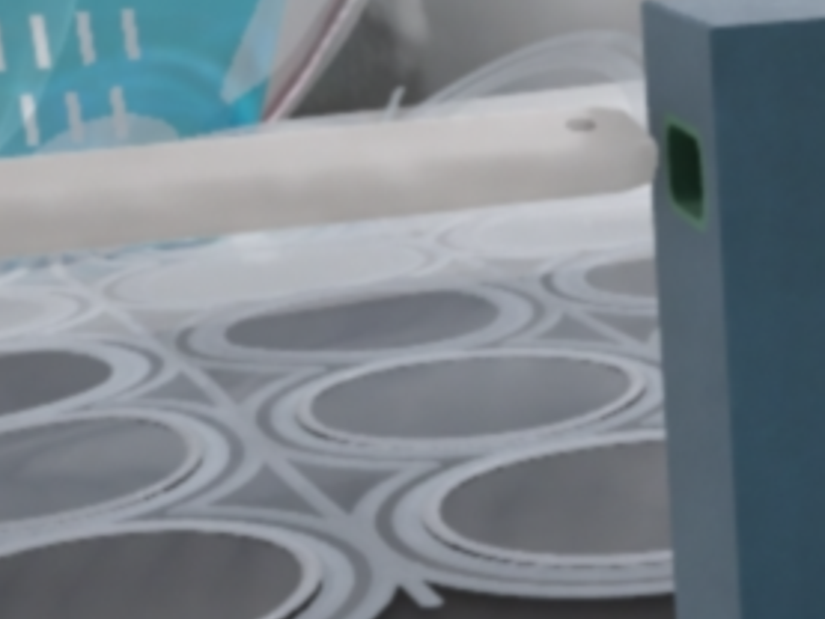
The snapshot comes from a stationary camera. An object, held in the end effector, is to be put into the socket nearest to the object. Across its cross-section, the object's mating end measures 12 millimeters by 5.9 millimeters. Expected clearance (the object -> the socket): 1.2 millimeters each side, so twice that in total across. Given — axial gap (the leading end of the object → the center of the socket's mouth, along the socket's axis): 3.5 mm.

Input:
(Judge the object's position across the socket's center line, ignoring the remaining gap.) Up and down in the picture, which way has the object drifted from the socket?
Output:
Up

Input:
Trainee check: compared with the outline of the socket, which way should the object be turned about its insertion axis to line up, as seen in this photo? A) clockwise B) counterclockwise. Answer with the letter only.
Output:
B

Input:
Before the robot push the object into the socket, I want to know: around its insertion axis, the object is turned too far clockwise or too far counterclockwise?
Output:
Too far clockwise

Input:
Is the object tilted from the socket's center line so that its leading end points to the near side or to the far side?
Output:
Far side

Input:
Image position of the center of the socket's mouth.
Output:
[684, 171]

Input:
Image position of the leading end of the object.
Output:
[645, 144]

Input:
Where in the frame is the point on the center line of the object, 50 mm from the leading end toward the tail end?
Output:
[139, 195]

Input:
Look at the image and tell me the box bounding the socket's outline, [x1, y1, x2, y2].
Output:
[667, 124, 703, 220]

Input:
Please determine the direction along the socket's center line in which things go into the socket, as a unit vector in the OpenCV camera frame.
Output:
[0.97, -0.08, 0.24]

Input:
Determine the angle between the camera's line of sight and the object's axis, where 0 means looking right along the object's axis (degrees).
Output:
70 degrees

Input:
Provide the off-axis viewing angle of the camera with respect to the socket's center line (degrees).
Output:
77 degrees

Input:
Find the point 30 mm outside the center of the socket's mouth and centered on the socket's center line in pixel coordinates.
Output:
[384, 200]

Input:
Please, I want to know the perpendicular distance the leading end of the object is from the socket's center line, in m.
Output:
0.0034 m
